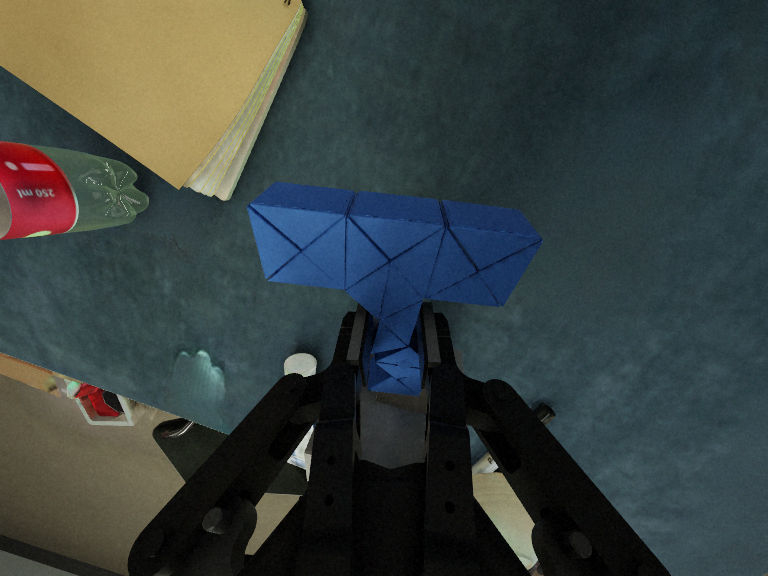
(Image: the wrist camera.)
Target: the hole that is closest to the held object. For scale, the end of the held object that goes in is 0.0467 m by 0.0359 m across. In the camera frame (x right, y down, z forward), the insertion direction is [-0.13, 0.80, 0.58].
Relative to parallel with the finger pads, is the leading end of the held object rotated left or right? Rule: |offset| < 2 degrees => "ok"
Left

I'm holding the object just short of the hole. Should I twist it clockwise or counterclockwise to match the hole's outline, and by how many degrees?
Clockwise, 8 degrees.

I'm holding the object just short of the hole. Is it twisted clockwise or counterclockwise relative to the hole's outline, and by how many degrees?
Counterclockwise, 8 degrees.

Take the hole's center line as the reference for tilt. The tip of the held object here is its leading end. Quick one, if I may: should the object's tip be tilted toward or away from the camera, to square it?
Toward

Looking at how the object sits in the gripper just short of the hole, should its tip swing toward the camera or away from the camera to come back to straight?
Its tip should swing 6° toward the camera.

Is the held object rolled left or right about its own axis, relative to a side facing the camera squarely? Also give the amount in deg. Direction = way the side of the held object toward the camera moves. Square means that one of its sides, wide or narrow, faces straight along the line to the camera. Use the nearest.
Right, 10 degrees

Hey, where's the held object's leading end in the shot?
[395, 362]

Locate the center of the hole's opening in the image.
[410, 375]

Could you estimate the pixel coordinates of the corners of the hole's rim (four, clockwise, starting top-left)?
[388, 342], [439, 354], [438, 417], [375, 401]

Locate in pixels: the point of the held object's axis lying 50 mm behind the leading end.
[406, 314]

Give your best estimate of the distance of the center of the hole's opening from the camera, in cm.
19.1 cm

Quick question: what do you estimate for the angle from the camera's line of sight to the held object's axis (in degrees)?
33 degrees

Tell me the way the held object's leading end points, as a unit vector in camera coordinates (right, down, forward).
[-0.09, 0.75, 0.66]

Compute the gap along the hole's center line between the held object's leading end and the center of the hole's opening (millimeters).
6.6 mm

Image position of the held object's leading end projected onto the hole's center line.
[412, 369]

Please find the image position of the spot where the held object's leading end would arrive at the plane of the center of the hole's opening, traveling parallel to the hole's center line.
[394, 368]

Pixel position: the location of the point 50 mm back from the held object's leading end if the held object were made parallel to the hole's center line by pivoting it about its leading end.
[409, 309]
